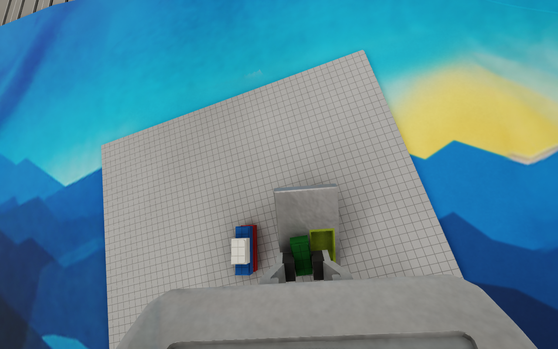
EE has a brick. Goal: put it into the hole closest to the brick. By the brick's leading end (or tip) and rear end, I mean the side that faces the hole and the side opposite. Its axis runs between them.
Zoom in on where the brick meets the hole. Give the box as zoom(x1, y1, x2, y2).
zoom(250, 180, 370, 300)
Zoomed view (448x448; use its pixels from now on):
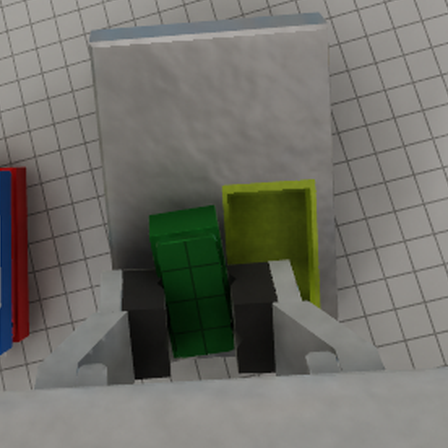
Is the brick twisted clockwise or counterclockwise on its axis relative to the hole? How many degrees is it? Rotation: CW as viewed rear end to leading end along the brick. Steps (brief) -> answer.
Across its leading end, its midline runs from (160, 274) to (225, 264)
Matched to the hole, that would run from (160, 271) to (226, 267)
So it's rolled about 6° counterclockwise
Answer: counterclockwise, 6 deg
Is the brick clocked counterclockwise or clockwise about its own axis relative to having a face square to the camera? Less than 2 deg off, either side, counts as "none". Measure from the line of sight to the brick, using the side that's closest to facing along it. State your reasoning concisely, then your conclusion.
Across its leading end, its midline runs from (160, 274) to (225, 264)
Square to the camera, that would run from (160, 272) to (226, 267)
So it's rolled about 4° counterclockwise
Answer: counterclockwise
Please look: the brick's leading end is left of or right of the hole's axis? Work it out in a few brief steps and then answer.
Leading end at (193, 269), hole at (272, 258)
Gap along the axis ≈ 1.5 mm
Pushed straight in, it lands at (192, 266)
Its miss has a component of 80.0 px left
Scale that way ≈ 4.18 px/mm
Offset = 80.0 / 4.18 = 19.1 mm
Answer: left
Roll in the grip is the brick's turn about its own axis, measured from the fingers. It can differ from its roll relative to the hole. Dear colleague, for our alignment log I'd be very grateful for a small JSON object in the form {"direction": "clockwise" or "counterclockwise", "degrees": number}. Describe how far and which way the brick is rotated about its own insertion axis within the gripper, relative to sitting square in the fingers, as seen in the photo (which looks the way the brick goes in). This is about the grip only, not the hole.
{"direction": "counterclockwise", "degrees": 6}
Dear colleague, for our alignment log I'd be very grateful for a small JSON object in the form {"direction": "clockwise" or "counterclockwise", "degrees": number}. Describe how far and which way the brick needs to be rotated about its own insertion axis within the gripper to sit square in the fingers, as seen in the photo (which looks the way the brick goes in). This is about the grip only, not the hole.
{"direction": "clockwise", "degrees": 6}
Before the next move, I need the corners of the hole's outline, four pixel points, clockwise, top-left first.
(227, 193), (310, 187), (316, 320), (236, 325)
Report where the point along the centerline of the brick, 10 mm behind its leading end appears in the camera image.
(195, 294)
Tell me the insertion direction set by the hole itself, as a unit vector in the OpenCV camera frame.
[0.04, -0.23, 0.97]
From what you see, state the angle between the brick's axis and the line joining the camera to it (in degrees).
32 deg
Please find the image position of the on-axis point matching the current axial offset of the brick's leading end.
(273, 261)
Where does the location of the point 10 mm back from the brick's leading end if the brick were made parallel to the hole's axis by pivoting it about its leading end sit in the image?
(195, 295)
